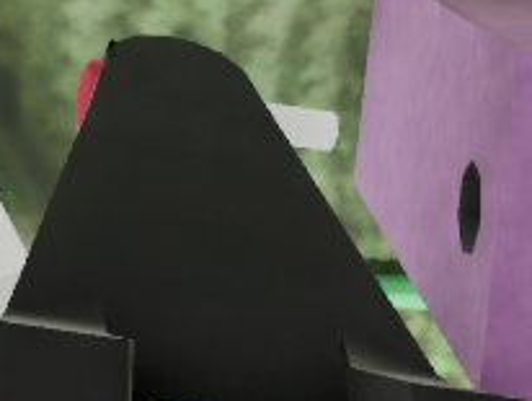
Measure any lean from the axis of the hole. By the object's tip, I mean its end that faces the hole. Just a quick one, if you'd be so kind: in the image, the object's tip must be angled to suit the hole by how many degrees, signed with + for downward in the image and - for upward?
-3°
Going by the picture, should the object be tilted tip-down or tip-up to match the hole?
tip-up
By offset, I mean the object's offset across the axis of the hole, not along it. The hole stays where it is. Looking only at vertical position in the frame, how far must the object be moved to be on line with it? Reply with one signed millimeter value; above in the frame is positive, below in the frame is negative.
-3.6 mm
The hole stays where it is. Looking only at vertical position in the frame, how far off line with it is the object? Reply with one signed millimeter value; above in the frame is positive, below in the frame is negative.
+3.6 mm
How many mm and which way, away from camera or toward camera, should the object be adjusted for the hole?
2.1 mm toward the camera.
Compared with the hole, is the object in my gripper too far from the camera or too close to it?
It's too far from the camera.
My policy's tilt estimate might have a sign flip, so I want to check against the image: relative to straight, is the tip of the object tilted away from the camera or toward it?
The tip is tilted away from the camera.
